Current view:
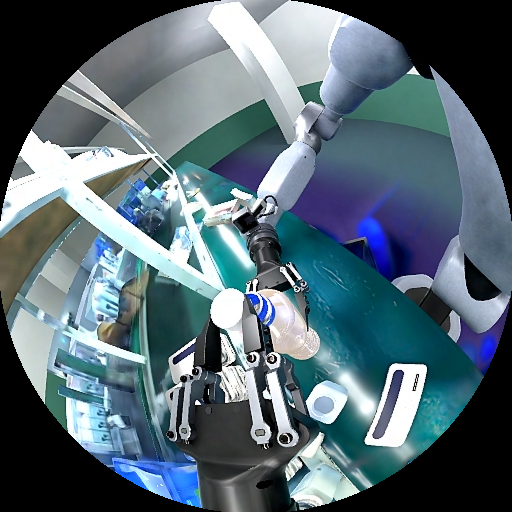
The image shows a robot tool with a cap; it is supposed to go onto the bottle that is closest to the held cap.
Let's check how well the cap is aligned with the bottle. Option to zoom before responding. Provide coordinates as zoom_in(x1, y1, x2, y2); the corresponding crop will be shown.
zoom_in(180, 250, 280, 350)
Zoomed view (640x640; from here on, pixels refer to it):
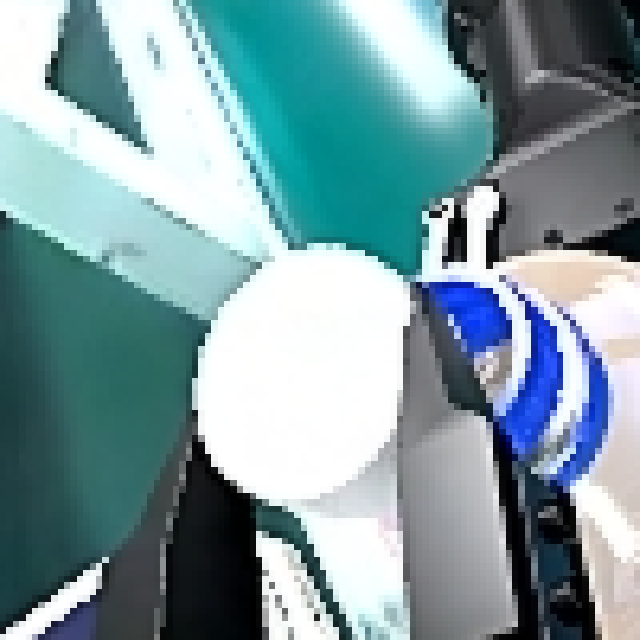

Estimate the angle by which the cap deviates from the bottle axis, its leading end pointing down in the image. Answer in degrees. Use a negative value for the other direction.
-3

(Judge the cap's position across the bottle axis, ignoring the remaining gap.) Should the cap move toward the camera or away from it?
toward

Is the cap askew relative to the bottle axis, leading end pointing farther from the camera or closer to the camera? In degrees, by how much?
farther, 3°
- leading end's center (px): (357, 398)
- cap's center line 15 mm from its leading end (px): (296, 368)
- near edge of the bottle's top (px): (509, 405)
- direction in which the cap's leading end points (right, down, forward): [0.45, 0.51, 0.73]
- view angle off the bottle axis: 38°
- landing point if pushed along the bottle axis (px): (364, 402)
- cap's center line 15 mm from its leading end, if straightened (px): (296, 361)
